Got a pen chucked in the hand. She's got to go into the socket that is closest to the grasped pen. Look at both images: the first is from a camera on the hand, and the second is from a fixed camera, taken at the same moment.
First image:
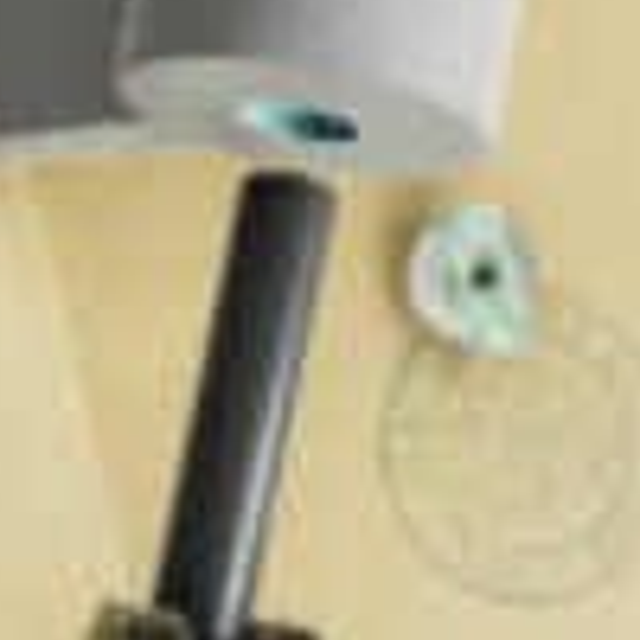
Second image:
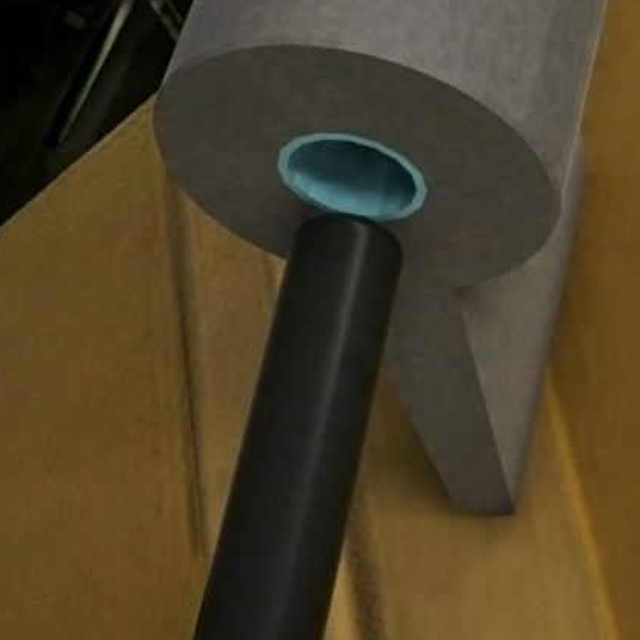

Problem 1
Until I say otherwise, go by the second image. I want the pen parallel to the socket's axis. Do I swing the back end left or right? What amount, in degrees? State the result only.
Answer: Left, 3°
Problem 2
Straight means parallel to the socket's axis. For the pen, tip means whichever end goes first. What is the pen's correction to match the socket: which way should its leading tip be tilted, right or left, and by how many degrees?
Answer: Right, 3 degrees
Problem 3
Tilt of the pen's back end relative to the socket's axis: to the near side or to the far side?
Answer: Far side
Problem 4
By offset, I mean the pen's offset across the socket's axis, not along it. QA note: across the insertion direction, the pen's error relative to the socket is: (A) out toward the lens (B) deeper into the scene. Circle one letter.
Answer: B
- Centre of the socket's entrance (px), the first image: (302, 124)
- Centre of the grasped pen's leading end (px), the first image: (292, 177)
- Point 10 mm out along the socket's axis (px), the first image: (285, 216)
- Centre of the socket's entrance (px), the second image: (351, 178)
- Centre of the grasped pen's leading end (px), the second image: (351, 232)
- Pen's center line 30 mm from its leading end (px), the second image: (282, 533)
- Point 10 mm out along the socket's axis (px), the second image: (325, 266)
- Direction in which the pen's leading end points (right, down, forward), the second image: [0.21, -0.88, 0.43]
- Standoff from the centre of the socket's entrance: 5.3 mm
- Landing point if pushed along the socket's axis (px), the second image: (364, 186)
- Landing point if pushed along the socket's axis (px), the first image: (301, 128)
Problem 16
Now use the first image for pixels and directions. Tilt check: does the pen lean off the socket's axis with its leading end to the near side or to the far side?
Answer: Near side
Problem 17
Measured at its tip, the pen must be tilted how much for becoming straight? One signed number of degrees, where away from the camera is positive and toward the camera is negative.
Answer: +4°
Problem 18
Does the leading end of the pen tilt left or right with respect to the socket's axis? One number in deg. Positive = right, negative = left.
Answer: +1
